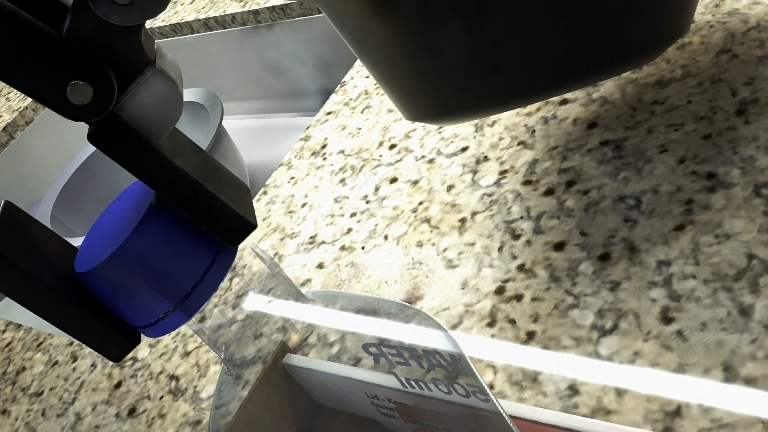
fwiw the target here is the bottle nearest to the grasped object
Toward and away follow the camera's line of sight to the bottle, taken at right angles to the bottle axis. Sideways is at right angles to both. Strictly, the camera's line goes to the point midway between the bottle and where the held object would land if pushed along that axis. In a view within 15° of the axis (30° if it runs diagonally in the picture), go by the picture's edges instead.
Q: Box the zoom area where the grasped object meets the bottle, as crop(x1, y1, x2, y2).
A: crop(120, 160, 340, 380)
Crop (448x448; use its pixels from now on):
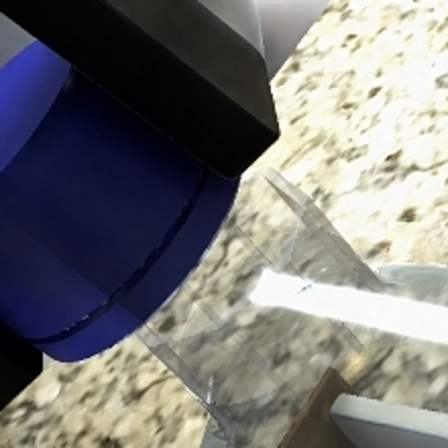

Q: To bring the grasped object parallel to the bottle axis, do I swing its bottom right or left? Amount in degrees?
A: 9 degrees left

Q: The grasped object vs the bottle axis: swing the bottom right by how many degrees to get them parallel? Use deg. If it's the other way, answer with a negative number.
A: -9
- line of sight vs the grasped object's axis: 67 degrees

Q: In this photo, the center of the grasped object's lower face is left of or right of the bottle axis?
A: left

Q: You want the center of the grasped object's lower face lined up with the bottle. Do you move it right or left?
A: right
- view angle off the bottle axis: 57 degrees
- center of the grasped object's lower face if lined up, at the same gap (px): (171, 210)
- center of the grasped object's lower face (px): (148, 241)
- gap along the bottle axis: 7.6 mm
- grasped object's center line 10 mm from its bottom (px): (77, 189)
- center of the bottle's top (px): (210, 252)

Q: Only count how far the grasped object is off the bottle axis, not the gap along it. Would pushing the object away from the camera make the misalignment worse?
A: No

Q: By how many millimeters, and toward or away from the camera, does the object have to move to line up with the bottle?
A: 1.6 mm away from the camera.

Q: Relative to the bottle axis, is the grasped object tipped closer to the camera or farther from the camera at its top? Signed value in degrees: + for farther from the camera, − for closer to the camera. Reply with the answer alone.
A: 8

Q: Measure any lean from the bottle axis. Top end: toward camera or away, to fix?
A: toward
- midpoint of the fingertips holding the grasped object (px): (136, 234)
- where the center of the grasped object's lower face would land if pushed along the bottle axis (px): (188, 283)
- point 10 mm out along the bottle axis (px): (158, 196)
